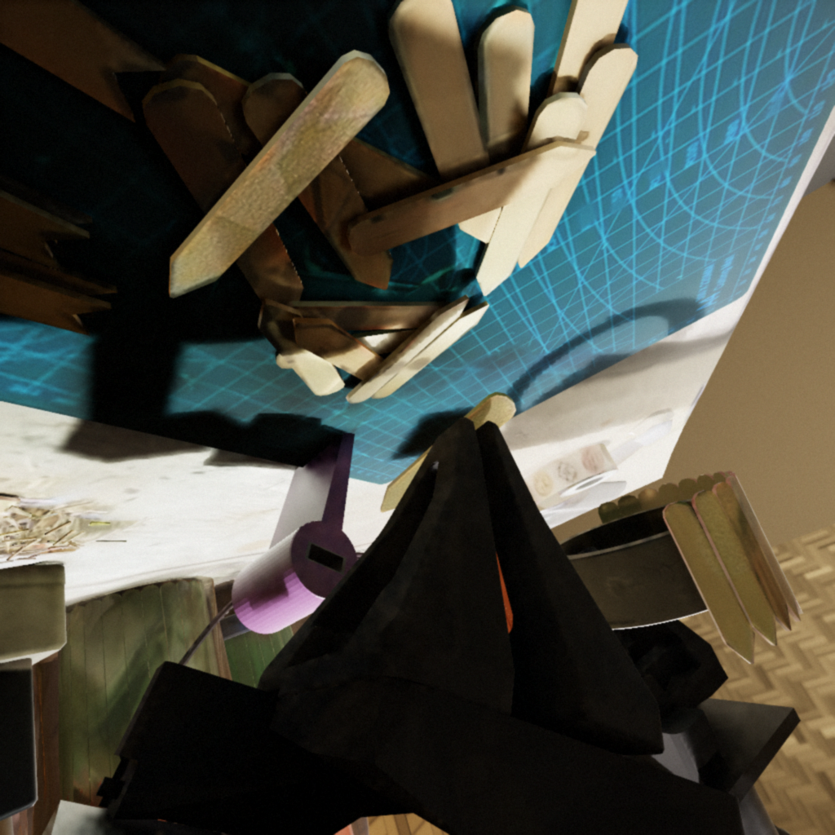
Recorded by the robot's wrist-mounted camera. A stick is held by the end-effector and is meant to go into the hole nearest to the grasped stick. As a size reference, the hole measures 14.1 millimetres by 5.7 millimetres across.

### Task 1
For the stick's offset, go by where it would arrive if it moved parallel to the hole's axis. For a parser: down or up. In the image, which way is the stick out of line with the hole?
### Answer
up
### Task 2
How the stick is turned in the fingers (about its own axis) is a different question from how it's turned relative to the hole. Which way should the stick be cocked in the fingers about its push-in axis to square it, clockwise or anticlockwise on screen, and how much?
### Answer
clockwise, 5°
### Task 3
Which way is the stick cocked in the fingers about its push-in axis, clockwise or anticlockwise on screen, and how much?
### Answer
anticlockwise, 5°
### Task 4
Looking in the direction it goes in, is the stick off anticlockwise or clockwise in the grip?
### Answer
anticlockwise
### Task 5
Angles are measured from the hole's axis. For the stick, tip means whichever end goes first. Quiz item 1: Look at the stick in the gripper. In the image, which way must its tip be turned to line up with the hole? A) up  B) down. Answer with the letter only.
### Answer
A
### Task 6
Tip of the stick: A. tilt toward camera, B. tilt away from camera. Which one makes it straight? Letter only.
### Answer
B
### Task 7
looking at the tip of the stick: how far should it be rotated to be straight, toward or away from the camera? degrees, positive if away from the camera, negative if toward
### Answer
+8°
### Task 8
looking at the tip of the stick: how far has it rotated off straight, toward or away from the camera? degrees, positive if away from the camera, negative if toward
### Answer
-8°
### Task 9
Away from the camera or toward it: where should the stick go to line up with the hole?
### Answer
Toward it
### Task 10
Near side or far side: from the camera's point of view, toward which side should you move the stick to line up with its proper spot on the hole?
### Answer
Near side
